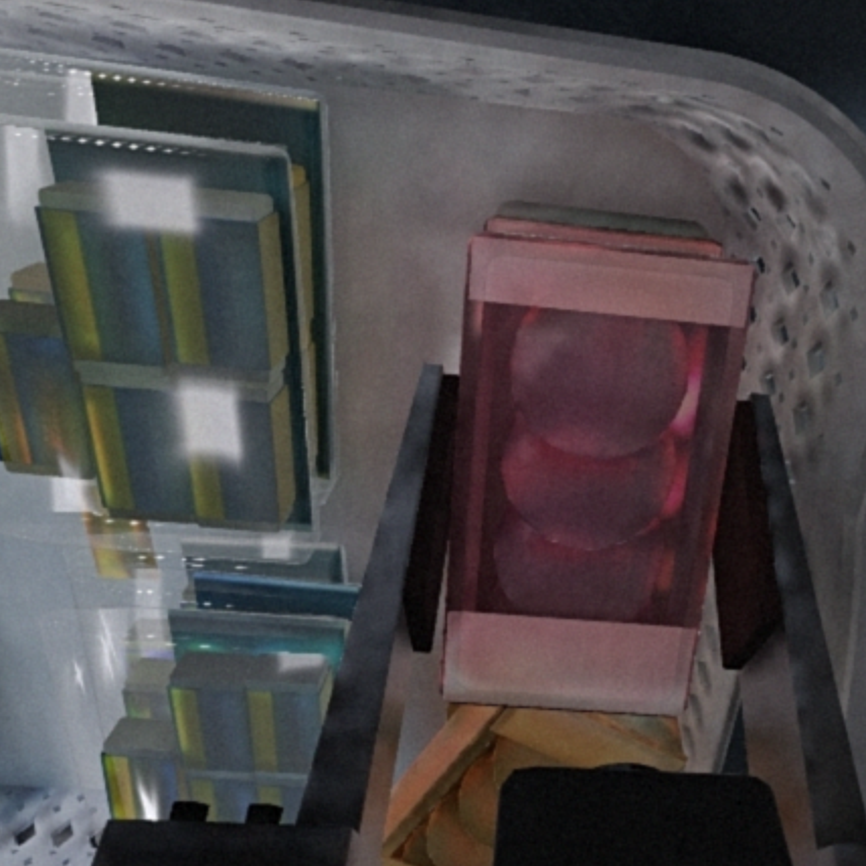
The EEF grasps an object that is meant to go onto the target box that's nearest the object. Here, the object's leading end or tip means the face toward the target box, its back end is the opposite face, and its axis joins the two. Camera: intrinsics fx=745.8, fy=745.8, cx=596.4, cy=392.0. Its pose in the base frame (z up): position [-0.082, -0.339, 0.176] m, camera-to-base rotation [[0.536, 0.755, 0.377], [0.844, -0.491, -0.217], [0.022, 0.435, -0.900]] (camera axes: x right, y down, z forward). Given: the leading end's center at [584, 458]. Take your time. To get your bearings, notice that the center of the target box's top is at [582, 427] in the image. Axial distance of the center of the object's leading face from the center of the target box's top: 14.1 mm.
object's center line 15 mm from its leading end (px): [586, 484]
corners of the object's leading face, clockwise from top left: [485, 230], [727, 256], [667, 651], [457, 637]
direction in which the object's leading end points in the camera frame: [-0.04, -0.25, 0.97]
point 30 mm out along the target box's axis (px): [582, 501]
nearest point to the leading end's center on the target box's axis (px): [582, 458]
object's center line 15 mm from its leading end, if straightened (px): [584, 497]
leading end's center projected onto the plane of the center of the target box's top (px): [583, 426]
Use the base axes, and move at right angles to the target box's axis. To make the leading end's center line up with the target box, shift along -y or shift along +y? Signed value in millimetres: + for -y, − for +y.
0
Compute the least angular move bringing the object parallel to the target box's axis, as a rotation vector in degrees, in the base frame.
[7, 9, 0]
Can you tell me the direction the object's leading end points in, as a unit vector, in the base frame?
[0.15, -0.12, -0.98]
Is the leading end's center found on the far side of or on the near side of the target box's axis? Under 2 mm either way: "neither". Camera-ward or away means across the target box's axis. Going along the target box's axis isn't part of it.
neither
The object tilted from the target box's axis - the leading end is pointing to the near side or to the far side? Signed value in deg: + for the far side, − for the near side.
11
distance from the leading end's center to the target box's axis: 0 mm
